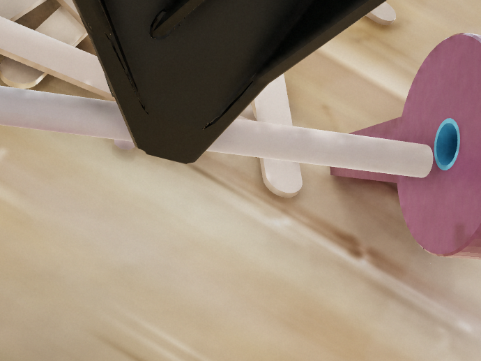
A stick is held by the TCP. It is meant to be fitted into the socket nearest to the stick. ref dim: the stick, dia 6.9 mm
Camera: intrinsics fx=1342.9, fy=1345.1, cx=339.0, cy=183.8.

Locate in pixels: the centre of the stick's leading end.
(425, 161)
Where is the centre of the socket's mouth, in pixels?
(446, 144)
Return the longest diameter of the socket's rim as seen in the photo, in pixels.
43 px
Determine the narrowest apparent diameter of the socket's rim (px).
21 px
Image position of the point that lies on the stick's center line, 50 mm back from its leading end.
(201, 131)
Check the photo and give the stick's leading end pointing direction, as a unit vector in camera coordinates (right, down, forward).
[0.89, 0.11, 0.44]
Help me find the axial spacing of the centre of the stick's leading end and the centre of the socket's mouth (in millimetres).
2.9 mm
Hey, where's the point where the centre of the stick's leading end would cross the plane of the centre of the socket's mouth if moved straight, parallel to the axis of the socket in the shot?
(437, 162)
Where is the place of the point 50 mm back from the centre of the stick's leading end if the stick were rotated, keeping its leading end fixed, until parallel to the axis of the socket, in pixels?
(198, 135)
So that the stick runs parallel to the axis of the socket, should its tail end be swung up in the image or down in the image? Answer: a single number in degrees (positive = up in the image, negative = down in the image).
-1
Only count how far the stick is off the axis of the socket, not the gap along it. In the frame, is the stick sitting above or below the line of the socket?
Below
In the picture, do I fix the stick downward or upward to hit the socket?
Fix it upward in the picture.
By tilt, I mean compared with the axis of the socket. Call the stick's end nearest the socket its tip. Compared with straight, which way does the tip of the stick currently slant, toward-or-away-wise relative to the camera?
Away from the camera
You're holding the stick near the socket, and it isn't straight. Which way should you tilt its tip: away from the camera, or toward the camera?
toward
